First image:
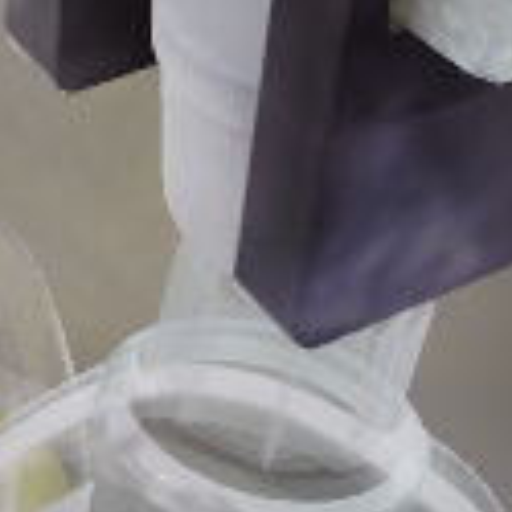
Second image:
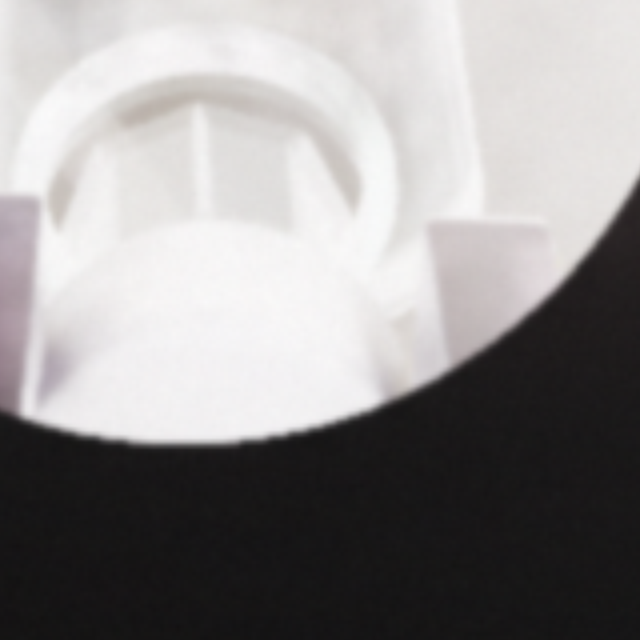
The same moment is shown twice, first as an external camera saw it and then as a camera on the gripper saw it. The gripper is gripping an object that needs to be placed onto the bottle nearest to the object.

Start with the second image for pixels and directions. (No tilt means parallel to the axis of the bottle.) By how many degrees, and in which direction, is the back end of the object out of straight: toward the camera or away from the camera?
19°, toward the camera

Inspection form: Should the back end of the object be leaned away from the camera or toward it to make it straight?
The back end should be leaned 19° away from the camera.

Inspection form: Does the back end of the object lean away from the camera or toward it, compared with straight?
The back end leans 19° toward the camera.
